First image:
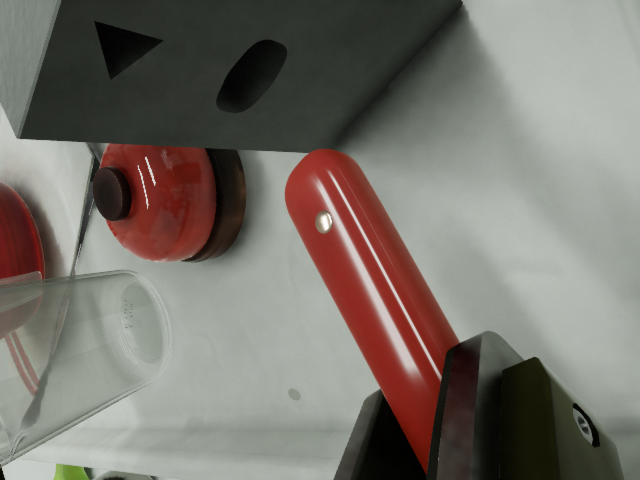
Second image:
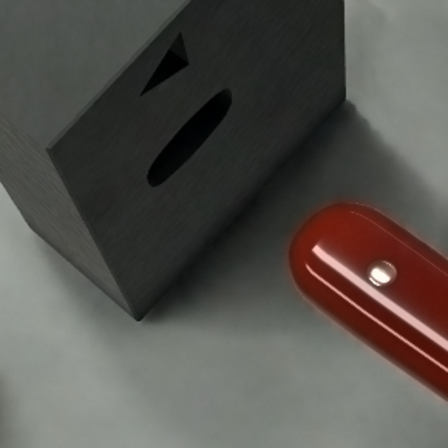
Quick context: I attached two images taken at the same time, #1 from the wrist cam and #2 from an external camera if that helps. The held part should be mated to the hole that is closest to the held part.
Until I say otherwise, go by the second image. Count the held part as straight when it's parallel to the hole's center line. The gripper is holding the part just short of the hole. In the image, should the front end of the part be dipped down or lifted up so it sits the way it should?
up
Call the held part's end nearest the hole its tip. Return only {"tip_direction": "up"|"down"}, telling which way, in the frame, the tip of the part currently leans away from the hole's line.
{"tip_direction": "down"}
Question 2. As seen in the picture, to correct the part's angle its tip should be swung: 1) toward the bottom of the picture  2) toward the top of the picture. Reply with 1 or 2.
2
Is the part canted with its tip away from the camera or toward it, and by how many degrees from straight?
Tip away from the camera, 9°
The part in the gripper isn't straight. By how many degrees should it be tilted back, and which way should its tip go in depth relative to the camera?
9°, tip toward the camera
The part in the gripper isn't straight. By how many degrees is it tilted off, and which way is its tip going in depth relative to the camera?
9°, tip away from the camera
